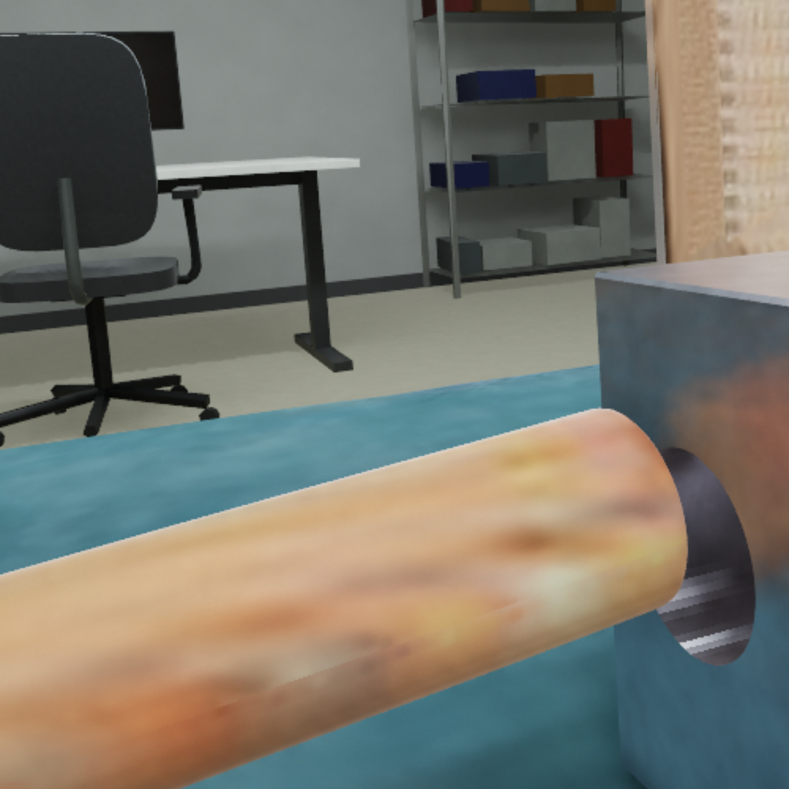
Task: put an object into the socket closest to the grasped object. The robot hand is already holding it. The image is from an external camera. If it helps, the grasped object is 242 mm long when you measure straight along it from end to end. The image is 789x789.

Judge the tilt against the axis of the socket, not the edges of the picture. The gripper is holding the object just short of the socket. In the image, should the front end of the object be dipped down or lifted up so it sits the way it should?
down
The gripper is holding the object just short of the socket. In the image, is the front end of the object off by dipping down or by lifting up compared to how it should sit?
up
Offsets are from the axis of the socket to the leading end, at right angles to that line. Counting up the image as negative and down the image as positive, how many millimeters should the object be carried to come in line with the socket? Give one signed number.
+7.7 mm
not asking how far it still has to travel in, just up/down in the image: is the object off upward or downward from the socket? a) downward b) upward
b
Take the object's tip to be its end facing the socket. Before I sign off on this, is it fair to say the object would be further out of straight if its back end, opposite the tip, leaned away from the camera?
No
